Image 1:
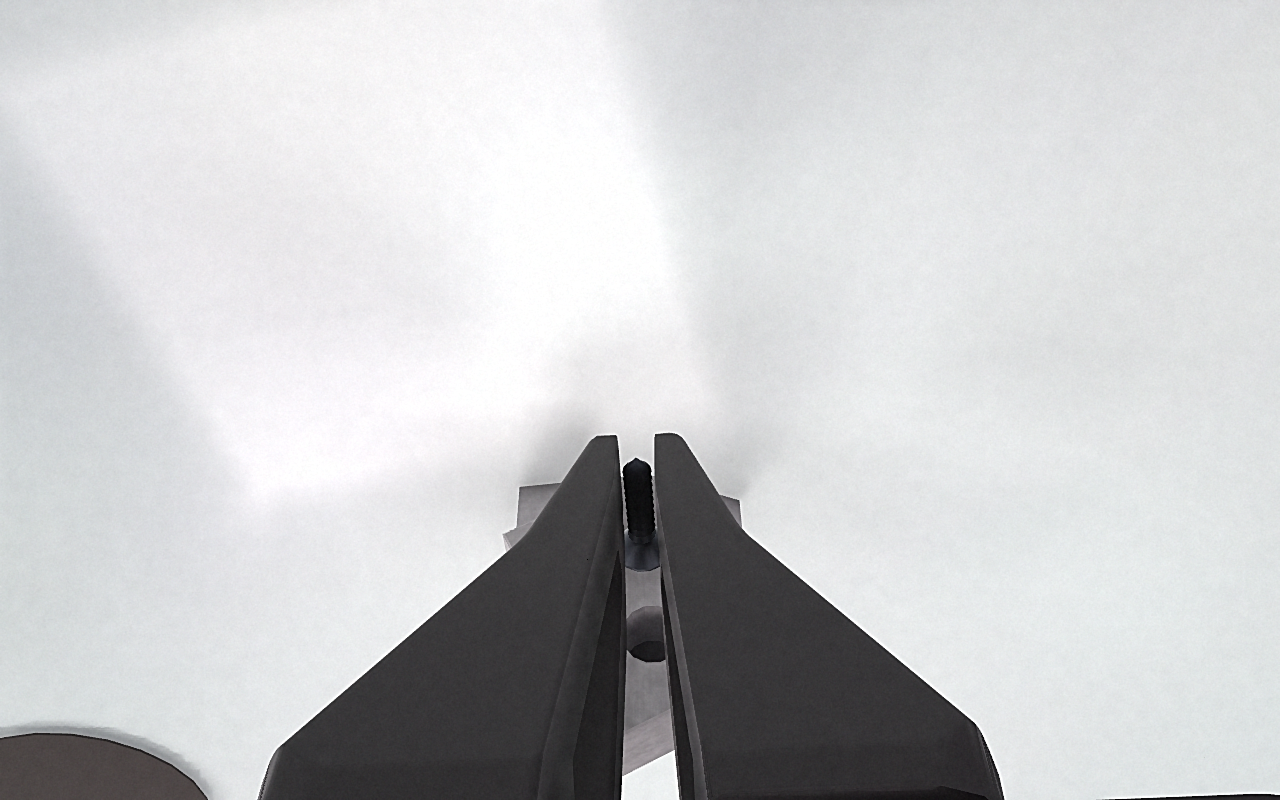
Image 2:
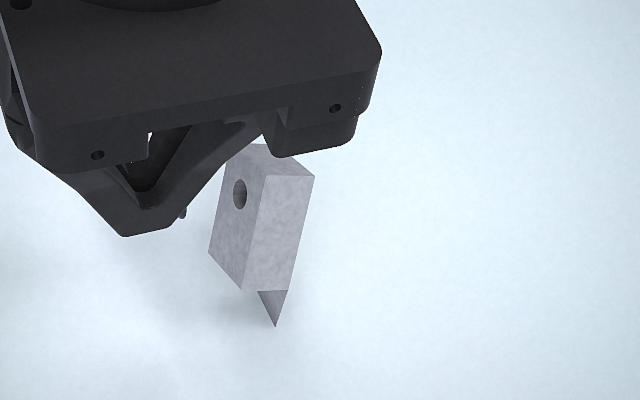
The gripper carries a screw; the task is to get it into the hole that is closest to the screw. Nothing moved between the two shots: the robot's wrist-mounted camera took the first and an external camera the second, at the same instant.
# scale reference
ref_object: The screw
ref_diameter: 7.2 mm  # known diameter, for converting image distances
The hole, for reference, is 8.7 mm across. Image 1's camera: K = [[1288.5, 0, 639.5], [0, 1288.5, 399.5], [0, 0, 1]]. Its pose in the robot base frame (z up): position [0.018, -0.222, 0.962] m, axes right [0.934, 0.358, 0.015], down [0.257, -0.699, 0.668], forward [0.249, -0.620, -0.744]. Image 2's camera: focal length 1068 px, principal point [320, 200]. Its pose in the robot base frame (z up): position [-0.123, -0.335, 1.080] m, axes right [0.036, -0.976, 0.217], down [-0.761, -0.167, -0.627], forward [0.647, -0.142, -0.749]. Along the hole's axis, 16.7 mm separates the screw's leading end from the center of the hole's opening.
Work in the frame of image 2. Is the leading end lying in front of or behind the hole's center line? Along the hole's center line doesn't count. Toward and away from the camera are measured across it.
Behind
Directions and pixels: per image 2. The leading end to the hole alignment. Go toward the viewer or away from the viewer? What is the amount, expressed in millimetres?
2.6 mm toward
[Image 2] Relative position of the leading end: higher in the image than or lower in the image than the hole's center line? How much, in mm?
3.4 mm lower
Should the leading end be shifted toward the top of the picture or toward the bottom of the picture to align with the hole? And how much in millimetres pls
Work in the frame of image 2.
3.4 mm up
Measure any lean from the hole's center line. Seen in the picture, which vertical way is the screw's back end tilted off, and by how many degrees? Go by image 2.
Down, 5°
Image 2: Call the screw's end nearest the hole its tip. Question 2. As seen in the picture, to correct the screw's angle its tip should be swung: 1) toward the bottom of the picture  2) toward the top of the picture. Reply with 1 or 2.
1
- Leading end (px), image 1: [643, 549]
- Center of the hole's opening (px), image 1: [652, 633]
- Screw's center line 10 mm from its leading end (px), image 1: [639, 502]
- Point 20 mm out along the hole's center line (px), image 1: [650, 564]
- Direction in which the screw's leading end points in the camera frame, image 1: [0.05, 0.66, 0.75]
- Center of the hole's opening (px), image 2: [239, 194]
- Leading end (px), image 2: [181, 206]
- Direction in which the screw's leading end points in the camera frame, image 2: [0.88, -0.08, 0.47]
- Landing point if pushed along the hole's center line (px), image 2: [235, 206]
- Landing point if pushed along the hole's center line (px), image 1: [645, 606]
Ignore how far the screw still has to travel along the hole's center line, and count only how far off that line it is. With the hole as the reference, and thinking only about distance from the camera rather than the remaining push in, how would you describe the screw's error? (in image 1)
Further from the camera than the target
